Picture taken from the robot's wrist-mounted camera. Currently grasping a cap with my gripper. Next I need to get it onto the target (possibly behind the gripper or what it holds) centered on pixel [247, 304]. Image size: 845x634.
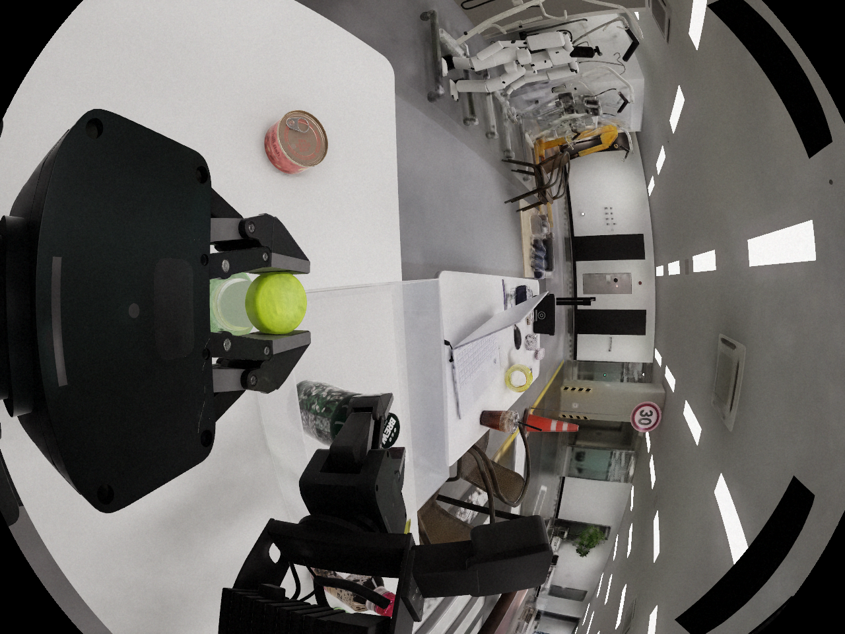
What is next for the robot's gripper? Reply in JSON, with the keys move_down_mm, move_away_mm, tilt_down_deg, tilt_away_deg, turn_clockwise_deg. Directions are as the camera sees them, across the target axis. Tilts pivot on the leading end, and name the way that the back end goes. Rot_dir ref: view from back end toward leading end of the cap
{"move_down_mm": -0.3, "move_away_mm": -1.9, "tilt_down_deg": 0, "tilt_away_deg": 2, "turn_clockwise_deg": 0}
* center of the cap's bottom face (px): [271, 303]
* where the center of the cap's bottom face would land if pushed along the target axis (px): [250, 304]
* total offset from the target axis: 2.0 mm
